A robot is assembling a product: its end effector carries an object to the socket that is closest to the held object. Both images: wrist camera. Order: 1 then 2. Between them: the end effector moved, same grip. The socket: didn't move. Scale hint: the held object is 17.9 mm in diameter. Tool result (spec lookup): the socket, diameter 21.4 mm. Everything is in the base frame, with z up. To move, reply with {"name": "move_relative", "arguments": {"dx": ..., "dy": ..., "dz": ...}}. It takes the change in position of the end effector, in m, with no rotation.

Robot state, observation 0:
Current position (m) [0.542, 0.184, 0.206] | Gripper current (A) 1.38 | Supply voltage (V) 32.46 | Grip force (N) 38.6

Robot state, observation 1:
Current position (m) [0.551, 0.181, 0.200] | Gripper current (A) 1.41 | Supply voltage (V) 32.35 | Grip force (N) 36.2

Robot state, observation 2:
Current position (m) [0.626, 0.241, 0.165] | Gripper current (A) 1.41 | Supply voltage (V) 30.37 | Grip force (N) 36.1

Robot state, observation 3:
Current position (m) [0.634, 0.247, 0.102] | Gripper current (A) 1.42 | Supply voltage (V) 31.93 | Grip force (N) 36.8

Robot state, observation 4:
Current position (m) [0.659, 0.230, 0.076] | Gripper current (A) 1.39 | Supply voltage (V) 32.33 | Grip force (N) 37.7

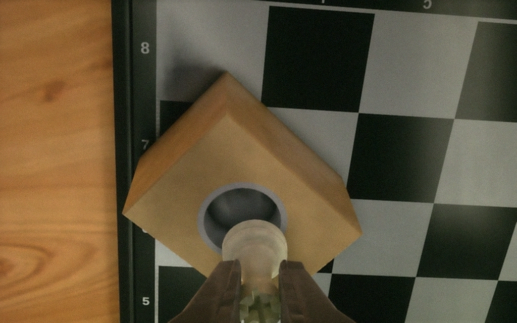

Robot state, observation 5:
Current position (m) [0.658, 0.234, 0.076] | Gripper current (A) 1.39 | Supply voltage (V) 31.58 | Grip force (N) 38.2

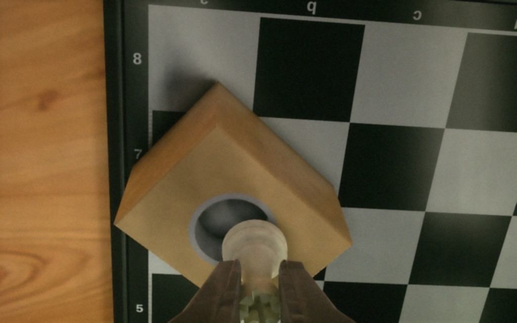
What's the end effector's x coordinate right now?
0.658 m
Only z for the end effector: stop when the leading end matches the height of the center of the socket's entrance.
{"name": "move_relative", "arguments": {"dx": 0.000, "dy": 0.000, "dz": -0.002}}
